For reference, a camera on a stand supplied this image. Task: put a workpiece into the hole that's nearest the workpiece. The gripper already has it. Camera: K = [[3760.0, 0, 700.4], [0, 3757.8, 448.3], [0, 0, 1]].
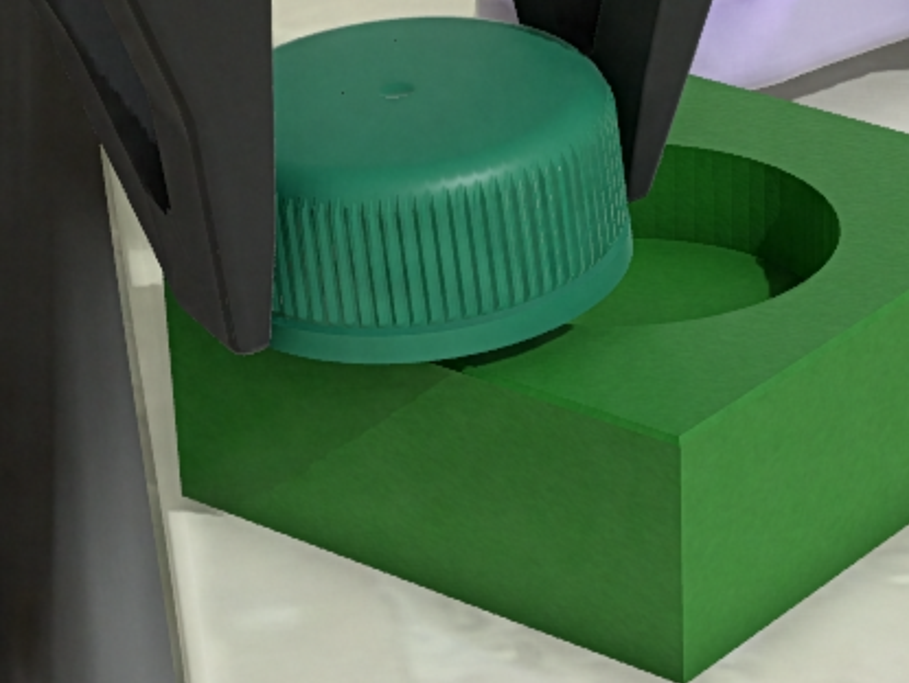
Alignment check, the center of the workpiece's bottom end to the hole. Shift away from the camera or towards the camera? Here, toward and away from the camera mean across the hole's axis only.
away

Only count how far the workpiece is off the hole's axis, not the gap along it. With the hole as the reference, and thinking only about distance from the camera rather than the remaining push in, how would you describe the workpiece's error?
Closer to the camera than the target

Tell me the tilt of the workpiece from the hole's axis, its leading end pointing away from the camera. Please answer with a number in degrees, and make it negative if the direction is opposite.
+1

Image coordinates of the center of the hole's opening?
[622, 229]

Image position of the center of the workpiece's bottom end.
[419, 262]

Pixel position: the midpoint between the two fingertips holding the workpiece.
[420, 254]

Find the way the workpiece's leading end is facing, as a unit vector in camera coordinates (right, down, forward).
[0.07, 0.87, 0.49]

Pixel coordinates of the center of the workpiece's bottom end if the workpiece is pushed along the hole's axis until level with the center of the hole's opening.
[421, 285]
